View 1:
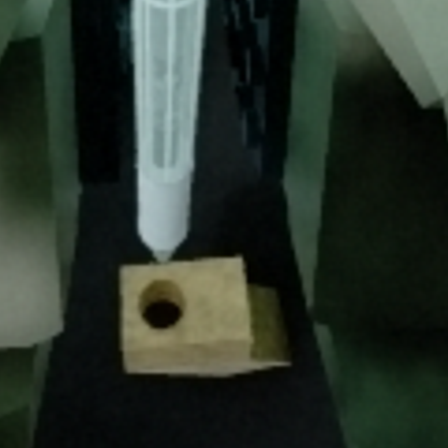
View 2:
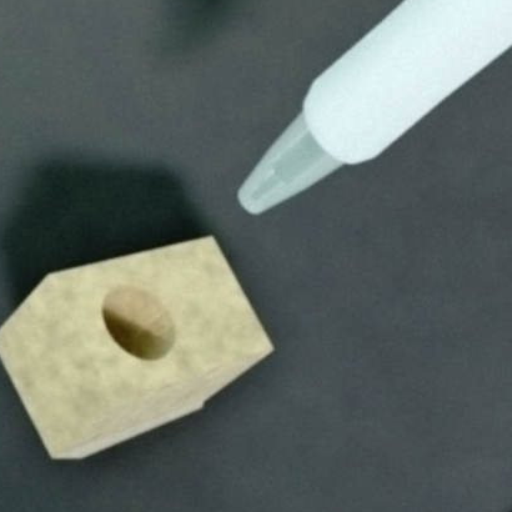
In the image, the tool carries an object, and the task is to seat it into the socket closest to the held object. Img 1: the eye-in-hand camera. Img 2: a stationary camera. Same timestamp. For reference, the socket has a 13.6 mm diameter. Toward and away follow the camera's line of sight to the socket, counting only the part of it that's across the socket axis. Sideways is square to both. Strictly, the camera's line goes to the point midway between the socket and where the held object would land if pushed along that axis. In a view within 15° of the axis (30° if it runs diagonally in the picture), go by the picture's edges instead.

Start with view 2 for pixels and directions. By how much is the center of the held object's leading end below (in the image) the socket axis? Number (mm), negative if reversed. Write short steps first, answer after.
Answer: Leading end at (250,200), socket at (139,321)
Gap along the axis ≈ 30.5 mm
Pushed straight in, it lands at (135,307)
Its miss has a component of 12.8 px up in the image
Scale that way ≈ 6.34 px/mm
Offset = 12.8 / 6.34 = 2.0 mm
=> -2.0
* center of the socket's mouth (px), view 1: (161,303)
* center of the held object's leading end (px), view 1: (162,253)
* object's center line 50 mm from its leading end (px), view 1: (164,167)
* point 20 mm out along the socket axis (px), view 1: (161,278)
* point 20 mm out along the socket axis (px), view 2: (211,255)
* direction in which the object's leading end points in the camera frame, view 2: [-0.55, 0.35, 0.76]
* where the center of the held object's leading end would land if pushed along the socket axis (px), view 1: (163,294)

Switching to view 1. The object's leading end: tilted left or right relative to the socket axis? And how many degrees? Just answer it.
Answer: left, 1°

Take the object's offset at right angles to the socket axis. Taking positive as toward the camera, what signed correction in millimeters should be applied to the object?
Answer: +2.4 mm
